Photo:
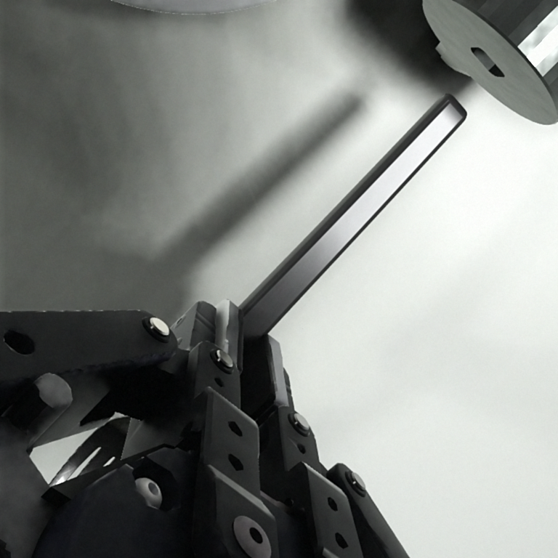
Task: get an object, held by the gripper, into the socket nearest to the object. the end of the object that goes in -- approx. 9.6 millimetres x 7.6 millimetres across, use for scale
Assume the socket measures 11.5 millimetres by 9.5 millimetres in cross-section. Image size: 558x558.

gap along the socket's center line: 13.2 mm
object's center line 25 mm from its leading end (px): (396, 168)
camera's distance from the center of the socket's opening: 19.3 cm
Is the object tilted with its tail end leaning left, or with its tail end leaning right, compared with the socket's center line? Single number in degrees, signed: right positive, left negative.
+1
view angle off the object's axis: 73°
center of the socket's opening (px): (487, 62)
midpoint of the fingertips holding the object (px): (228, 340)
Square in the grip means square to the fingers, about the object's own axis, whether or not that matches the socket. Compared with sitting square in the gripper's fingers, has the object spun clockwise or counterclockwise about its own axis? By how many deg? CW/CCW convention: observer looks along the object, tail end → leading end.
3° counterclockwise
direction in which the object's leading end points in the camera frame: [0.68, -0.72, -0.09]
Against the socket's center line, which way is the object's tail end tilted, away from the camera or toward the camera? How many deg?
6° toward
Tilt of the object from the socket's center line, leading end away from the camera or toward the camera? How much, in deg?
6° away
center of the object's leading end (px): (458, 102)
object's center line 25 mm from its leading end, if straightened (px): (394, 168)
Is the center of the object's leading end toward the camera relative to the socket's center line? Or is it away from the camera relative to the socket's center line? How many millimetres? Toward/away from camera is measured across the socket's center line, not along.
1.1 mm toward
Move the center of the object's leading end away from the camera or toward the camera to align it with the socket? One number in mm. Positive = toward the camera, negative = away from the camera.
-1.1
